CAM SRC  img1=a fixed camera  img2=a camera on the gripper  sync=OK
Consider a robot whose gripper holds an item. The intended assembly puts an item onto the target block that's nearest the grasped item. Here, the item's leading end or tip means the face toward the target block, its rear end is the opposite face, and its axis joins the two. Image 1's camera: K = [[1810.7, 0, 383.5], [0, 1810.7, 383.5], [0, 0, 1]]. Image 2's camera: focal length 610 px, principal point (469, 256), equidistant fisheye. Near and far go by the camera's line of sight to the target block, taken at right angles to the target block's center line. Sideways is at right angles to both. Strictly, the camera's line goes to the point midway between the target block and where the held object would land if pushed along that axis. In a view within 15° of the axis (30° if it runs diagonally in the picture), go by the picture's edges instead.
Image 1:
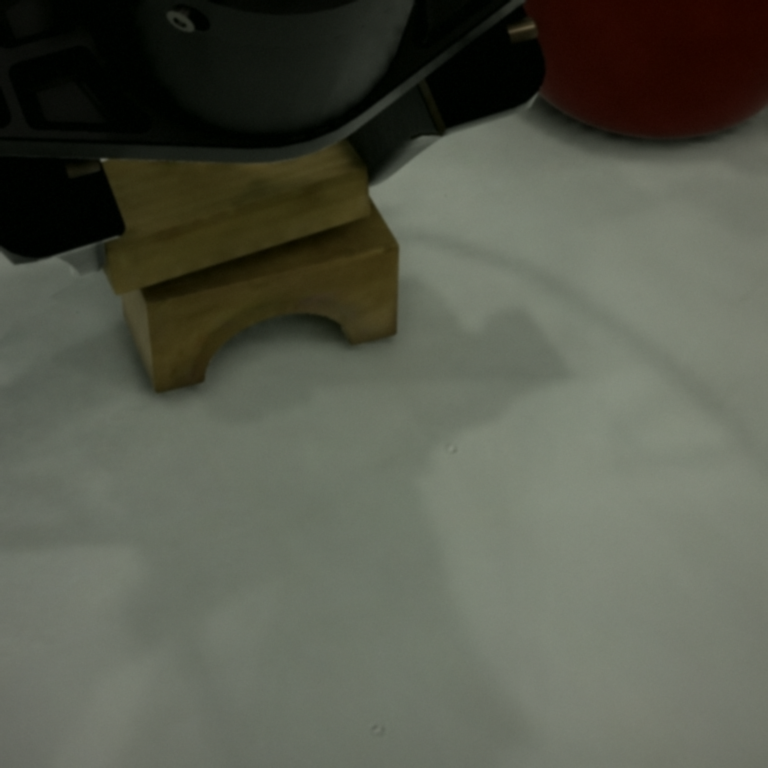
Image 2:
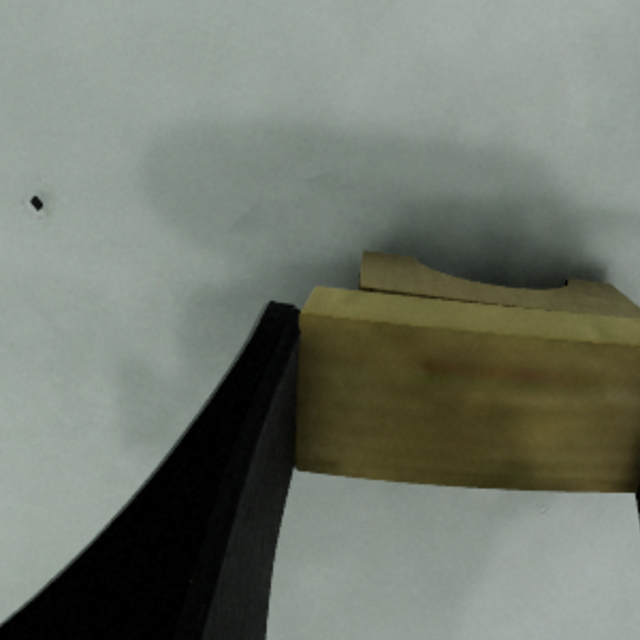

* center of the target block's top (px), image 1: (255, 234)
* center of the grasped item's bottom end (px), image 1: (224, 218)
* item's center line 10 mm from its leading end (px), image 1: (219, 183)
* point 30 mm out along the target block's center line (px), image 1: (251, 127)
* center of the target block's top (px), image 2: (505, 377)
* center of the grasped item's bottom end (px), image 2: (476, 378)
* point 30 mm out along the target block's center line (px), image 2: (544, 462)
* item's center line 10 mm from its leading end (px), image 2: (481, 403)
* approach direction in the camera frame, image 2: [-0.14, -0.25, 0.96]
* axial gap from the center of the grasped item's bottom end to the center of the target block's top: 5 mm
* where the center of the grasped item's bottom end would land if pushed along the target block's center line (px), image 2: (472, 366)
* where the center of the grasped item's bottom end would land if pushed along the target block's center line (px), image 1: (225, 236)
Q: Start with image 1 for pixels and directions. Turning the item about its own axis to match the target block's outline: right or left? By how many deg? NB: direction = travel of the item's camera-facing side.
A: 3° left
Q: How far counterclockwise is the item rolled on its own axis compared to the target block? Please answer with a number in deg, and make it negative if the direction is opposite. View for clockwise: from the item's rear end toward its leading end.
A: 3
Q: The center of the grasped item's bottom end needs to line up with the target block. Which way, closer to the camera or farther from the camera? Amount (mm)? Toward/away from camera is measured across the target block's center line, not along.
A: 0 mm
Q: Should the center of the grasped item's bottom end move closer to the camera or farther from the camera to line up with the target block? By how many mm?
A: 0 mm
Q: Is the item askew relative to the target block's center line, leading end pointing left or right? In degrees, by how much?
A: 4° right
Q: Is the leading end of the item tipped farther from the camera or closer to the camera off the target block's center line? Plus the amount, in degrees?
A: 1° farther
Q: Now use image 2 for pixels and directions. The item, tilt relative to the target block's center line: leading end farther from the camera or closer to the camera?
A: farther
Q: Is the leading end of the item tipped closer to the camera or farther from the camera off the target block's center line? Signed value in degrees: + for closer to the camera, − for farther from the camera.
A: -2
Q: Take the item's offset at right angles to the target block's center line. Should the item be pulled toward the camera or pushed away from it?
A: pushed
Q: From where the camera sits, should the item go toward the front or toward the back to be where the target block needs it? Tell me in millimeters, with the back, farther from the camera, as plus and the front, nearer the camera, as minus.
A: +5 mm
